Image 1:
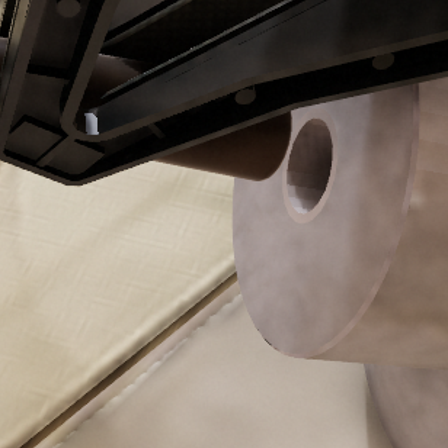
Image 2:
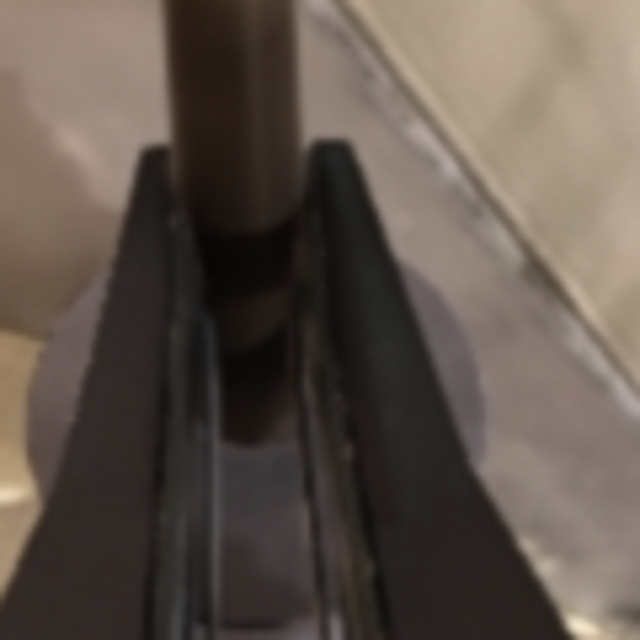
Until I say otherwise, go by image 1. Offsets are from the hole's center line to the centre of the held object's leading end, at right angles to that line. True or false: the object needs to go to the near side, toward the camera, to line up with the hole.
False

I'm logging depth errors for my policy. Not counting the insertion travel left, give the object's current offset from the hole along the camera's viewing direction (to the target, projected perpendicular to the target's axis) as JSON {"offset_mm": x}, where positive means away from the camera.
{"offset_mm": -4.1}

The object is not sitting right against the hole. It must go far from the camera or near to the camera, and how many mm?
Far from the camera, by 4.1 mm.

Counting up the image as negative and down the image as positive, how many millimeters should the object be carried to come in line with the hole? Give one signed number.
+3.5 mm

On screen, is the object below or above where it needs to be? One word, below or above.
above

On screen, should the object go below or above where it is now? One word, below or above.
below
